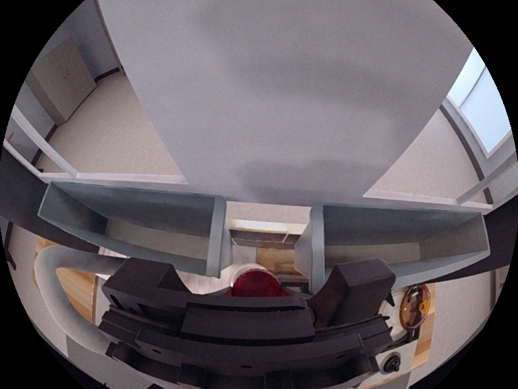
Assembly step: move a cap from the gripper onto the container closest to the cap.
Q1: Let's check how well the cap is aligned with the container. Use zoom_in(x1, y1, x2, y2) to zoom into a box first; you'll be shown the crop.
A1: zoom_in(220, 240, 330, 350)
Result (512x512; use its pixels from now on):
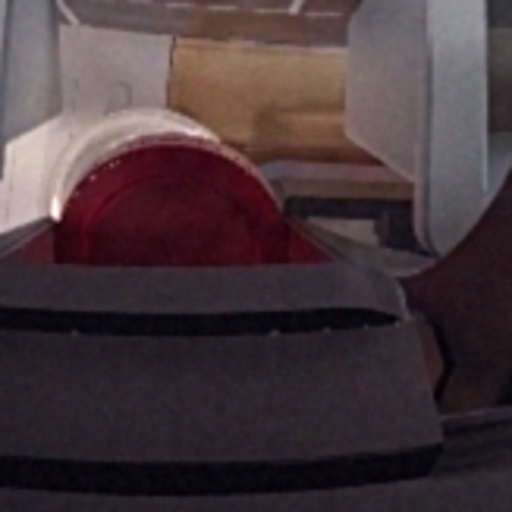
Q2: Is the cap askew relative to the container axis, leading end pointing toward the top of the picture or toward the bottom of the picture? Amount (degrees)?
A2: 10° up
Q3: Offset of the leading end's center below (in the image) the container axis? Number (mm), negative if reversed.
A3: +6.4
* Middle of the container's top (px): (139, 206)
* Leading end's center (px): (171, 238)
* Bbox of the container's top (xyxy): [50, 119, 229, 291]
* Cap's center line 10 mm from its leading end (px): (171, 250)
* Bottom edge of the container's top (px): (138, 292)
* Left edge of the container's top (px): (49, 203)
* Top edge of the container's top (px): (139, 119)
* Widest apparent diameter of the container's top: 179 px
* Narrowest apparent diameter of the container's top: 170 px
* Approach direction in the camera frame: [0.01, 0.45, 0.90]
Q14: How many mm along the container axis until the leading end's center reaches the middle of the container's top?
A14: Can't tell exactly when looking along the axis: roughly 0 to 12 mm. A side view would help.
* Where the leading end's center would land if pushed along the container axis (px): (171, 236)
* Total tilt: 10°
